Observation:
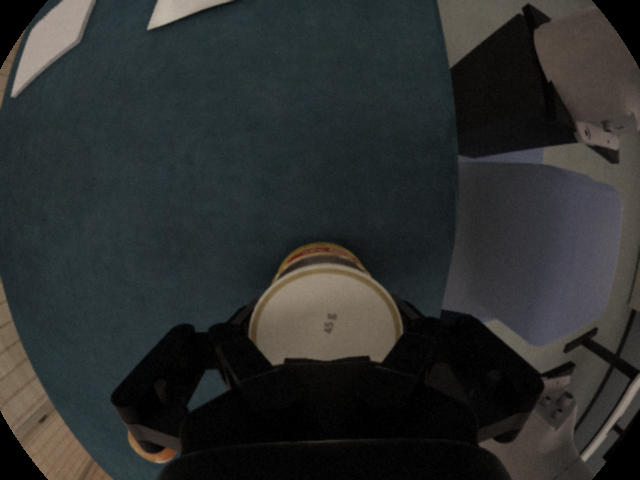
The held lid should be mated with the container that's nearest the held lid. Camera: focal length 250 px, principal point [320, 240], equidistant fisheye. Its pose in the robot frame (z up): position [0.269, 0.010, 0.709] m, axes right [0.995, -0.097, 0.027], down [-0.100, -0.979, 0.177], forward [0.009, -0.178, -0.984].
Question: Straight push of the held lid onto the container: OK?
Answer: No. Swing the held lid's tail end 11° farther from the camera, pivoting on its leading end. Then guide it straight on.
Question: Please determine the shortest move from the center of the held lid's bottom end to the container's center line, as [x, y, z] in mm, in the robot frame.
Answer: [0.0, 0.3, 0.0]
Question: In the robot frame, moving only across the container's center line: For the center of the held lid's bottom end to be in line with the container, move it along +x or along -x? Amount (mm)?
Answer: 0.0 mm
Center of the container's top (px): [323, 307]
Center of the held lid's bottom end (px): [325, 336]
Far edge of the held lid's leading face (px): [331, 396]
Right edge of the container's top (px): [379, 301]
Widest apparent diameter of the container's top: 113 px
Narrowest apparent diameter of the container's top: 100 px
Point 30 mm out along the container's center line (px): [325, 332]
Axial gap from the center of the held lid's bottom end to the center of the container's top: 34.2 mm
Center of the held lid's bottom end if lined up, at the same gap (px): [325, 336]
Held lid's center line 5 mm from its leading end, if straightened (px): [326, 342]
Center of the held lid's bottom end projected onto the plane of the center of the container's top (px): [323, 308]
